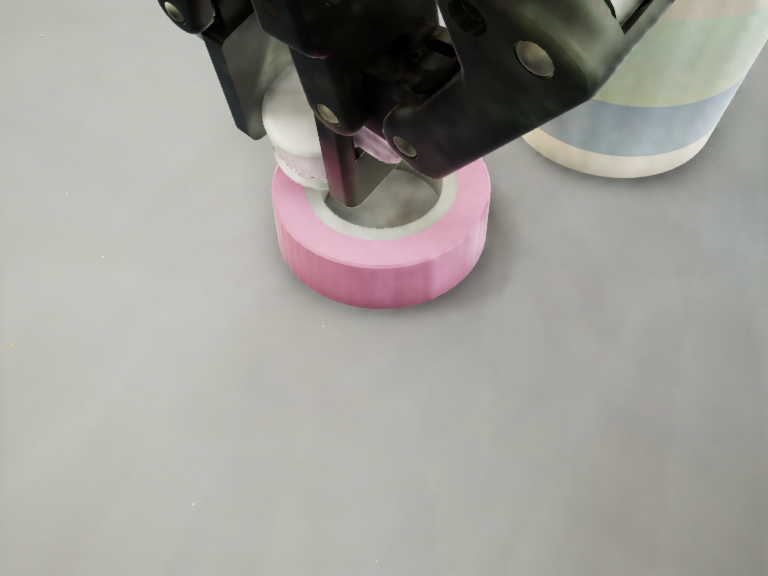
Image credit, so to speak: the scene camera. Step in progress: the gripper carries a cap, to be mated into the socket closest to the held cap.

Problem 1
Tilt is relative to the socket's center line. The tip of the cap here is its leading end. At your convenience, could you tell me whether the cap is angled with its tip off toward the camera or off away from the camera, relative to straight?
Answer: Away
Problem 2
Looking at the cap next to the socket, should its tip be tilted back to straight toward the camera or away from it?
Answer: Its tip should be tilted back toward the camera.
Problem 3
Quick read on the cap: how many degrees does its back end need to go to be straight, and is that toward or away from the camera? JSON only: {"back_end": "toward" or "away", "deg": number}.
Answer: {"back_end": "away", "deg": 19}
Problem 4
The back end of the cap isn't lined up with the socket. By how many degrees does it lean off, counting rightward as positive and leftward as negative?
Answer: -8°
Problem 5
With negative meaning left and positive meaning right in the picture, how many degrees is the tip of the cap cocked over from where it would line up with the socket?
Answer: 8°
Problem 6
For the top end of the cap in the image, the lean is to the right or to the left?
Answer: left
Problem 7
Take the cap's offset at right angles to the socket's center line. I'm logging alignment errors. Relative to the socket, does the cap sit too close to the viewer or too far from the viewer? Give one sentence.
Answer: It sits too far from the viewer.
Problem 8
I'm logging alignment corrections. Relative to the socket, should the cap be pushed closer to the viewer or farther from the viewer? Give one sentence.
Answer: It should be pushed closer to the viewer.
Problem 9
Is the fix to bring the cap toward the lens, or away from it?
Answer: Toward the lens, 10.2 mm.
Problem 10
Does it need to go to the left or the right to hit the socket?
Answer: right
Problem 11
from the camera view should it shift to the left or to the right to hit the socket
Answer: to the right
